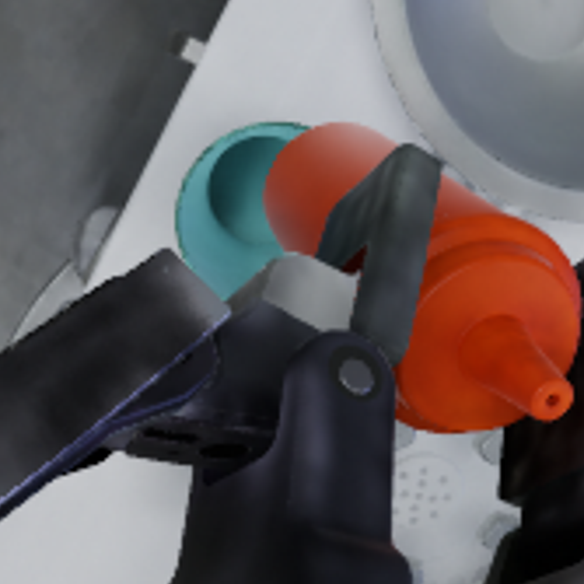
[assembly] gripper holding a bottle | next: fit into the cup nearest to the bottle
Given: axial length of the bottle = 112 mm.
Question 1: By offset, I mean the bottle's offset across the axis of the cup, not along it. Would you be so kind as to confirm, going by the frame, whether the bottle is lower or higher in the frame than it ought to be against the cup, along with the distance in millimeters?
Higher, 7.5 mm

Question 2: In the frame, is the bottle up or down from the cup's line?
It's up from the line in the frame.

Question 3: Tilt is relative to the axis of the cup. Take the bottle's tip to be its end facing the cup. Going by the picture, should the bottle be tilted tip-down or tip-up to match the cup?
tip-down

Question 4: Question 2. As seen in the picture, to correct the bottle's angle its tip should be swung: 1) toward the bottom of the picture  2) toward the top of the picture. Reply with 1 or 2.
1

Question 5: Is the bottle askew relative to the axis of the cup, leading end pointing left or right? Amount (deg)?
5.7° left

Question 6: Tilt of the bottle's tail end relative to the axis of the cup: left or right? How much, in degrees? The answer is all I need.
5.7° right

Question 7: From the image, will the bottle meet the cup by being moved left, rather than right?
Yes

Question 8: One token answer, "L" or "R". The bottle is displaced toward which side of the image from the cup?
R

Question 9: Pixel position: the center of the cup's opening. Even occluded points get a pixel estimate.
[276, 221]

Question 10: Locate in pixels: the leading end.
[337, 194]

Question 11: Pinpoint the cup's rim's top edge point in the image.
[277, 125]

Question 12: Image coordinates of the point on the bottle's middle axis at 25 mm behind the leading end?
[365, 222]

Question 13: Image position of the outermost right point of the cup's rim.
[373, 219]

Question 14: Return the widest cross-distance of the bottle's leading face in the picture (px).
150

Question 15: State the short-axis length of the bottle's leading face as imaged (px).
140

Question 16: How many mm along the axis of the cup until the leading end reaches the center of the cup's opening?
Hard to tell when looking along the axis: probably 0 to 12 mm. A side view would help.

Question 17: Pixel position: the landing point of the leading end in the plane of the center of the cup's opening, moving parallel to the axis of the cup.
[333, 190]

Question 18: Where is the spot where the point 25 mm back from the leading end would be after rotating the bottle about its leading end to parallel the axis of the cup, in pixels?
[353, 208]
